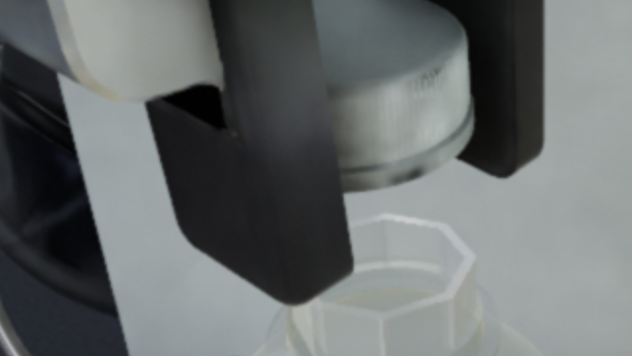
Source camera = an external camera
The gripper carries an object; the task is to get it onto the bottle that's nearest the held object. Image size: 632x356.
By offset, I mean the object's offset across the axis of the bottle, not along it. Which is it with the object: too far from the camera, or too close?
Too far from the camera, 2.9 mm.

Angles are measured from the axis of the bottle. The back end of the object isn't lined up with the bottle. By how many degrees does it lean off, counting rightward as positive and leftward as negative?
-2°

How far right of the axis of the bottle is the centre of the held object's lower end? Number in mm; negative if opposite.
-2.6

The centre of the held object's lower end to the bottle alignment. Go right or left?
Right

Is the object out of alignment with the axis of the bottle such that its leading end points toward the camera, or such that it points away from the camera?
Away
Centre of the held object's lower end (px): (353, 125)
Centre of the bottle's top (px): (383, 261)
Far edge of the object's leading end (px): (350, 69)
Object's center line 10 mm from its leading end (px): (345, 49)
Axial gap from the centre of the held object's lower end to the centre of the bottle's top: 18.3 mm
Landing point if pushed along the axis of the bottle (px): (362, 251)
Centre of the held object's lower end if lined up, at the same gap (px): (376, 134)
